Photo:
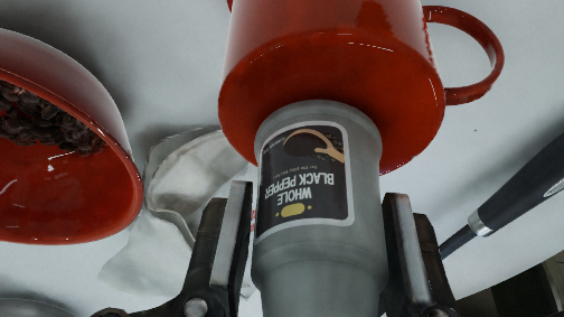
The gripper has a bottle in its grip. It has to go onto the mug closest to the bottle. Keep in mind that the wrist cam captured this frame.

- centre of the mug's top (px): (329, 124)
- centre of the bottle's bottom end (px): (317, 145)
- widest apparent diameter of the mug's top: 224 px
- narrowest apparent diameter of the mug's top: 149 px
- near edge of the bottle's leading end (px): (316, 97)
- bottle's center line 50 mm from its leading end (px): (319, 278)
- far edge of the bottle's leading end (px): (318, 184)
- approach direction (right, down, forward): [0.03, -0.74, 0.67]
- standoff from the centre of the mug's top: 2.8 mm
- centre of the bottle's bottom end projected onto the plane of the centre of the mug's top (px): (317, 139)
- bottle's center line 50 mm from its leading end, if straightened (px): (318, 283)
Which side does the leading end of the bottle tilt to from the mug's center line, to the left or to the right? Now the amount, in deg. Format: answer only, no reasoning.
left, 1°
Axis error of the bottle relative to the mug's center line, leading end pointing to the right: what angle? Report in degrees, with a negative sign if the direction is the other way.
-1
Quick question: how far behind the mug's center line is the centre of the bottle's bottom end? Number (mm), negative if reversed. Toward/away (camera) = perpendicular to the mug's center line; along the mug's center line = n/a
7.8
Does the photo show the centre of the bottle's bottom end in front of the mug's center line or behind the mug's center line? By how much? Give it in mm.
behind, 7.8 mm
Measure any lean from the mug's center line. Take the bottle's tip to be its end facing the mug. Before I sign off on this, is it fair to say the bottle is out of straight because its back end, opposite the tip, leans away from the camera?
No
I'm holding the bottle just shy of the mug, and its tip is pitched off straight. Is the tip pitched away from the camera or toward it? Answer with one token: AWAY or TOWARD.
AWAY
